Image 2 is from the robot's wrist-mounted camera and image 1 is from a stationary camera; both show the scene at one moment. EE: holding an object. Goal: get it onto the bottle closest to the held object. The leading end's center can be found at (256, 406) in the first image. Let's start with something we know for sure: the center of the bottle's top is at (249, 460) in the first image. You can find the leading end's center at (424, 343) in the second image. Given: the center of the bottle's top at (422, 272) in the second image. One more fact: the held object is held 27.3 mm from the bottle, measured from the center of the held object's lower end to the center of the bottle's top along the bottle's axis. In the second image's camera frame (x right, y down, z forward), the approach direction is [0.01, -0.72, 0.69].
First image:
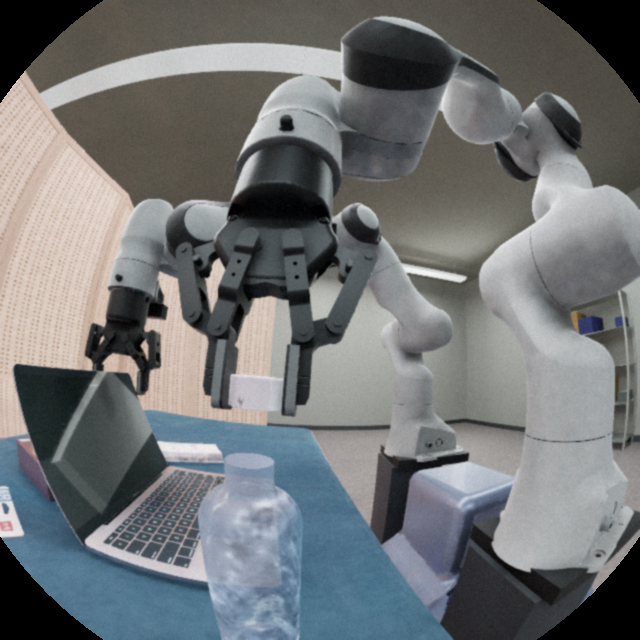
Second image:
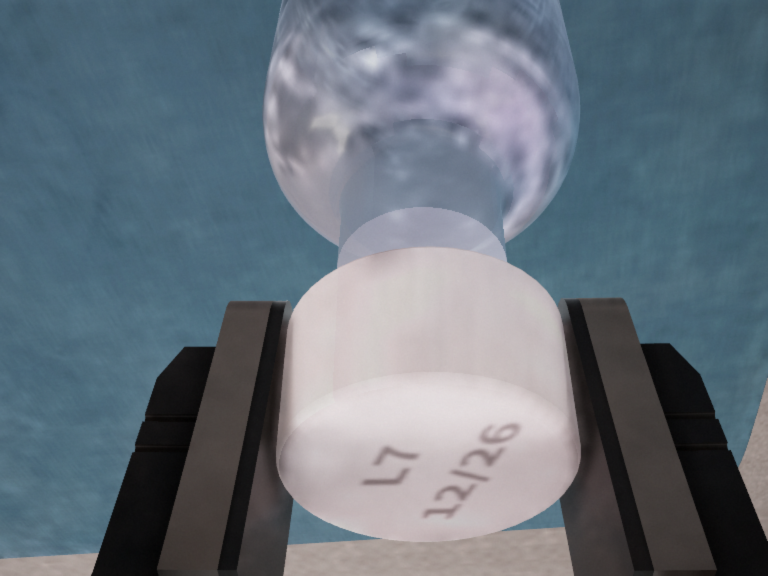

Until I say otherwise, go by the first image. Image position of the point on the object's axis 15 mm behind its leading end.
(258, 380)
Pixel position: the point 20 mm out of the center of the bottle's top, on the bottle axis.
(250, 423)
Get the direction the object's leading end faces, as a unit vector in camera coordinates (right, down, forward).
[-0.07, 0.98, -0.20]
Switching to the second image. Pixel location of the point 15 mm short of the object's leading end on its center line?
(428, 454)
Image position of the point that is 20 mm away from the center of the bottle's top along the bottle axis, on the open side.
(424, 375)
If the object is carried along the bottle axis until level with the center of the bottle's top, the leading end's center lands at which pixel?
(420, 193)
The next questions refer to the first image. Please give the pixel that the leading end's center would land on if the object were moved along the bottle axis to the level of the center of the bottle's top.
(254, 452)
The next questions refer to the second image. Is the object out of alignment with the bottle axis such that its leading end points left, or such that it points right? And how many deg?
Left, 1 deg
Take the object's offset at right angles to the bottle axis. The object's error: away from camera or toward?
Toward the camera.
